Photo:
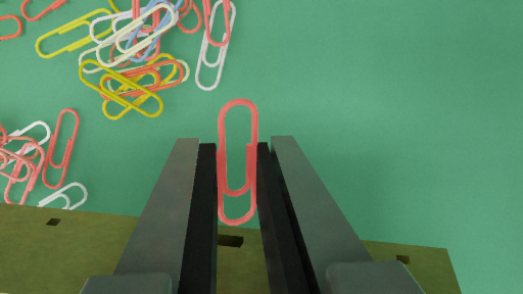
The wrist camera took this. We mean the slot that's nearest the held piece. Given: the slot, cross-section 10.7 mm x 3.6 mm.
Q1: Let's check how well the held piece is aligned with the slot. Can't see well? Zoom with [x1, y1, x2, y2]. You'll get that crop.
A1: [90, 34, 350, 294]
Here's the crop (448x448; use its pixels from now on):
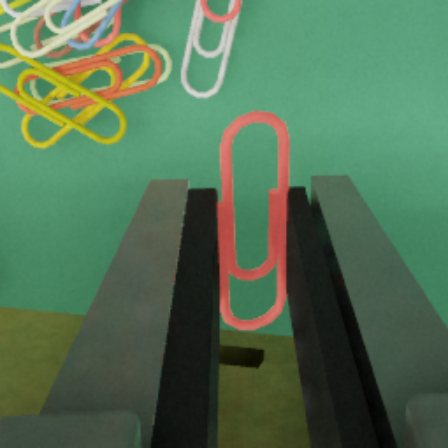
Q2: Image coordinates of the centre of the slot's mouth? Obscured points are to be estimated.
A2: (221, 354)
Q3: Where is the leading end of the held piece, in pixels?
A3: (254, 328)
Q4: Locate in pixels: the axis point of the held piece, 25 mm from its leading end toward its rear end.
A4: (250, 136)
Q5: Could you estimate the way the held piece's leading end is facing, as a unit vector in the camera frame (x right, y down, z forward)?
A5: [-0.02, 0.85, 0.52]
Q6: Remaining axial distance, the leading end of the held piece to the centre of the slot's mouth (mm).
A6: 5.9 mm
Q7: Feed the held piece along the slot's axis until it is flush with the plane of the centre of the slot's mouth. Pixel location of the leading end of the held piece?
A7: (255, 368)
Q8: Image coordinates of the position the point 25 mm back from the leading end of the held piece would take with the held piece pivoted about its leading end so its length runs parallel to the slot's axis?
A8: (249, 126)
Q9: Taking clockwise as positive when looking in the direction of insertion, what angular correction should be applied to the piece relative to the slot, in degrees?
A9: 29°
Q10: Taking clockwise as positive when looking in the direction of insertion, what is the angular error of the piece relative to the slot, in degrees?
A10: -29°
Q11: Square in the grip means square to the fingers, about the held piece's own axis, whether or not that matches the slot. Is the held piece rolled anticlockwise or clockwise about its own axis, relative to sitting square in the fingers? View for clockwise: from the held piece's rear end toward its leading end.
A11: anticlockwise
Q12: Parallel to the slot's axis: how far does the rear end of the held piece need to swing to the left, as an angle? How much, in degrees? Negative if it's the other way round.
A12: 0
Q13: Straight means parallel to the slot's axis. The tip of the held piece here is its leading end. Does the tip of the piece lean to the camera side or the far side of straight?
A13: It leans to the far side, by 5°.
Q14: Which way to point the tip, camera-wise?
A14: Toward the camera.
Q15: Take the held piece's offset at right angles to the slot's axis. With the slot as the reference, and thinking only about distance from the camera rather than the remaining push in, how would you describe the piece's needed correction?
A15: Further from the camera
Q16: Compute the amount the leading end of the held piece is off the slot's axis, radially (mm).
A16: 5.0 mm
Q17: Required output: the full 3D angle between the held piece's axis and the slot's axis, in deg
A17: 5°
